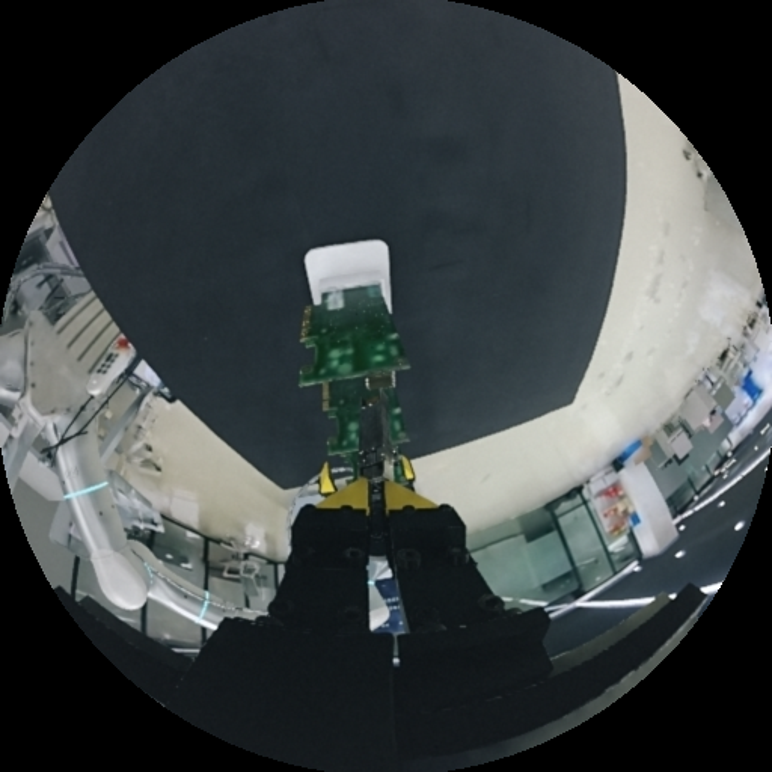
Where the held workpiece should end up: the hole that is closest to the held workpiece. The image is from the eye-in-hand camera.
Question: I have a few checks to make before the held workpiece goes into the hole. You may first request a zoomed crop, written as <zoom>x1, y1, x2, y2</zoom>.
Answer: <zoom>290, 330, 450, 490</zoom>
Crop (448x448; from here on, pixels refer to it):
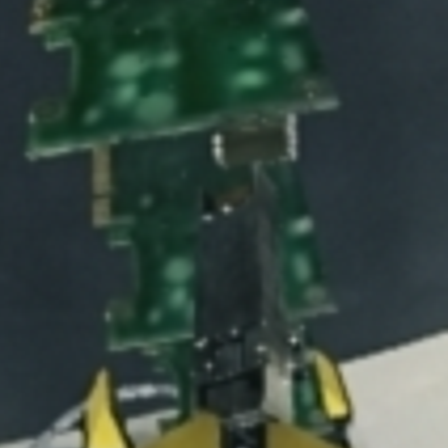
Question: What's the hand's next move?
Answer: Swing the held workpiece's rear end 7° to the right and 5° further from the camera, pivoting on its leading end. Twist it 24° clockwise, as seen from its rear end. Move the held workpiece 5.1 mm to the right and 5.2 mm nearer to the camera. Then slide it straight in.
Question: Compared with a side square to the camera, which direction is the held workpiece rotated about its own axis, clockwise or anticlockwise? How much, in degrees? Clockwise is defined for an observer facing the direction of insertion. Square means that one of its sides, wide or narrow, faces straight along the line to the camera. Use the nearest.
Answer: anticlockwise, 29°
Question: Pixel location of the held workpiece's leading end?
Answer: [237, 185]
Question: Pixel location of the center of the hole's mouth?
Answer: [254, 146]
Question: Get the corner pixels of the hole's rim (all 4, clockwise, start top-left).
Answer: [217, 134], [287, 122], [290, 157], [222, 168]
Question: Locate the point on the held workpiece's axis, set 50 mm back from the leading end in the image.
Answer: [241, 399]
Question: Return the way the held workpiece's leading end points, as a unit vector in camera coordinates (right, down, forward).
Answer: [-0.04, -0.64, 0.77]
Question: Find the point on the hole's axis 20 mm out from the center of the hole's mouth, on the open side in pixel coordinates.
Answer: [271, 220]
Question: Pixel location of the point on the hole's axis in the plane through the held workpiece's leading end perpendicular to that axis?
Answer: [258, 162]
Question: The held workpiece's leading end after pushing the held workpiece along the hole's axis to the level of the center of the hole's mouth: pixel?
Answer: [234, 169]
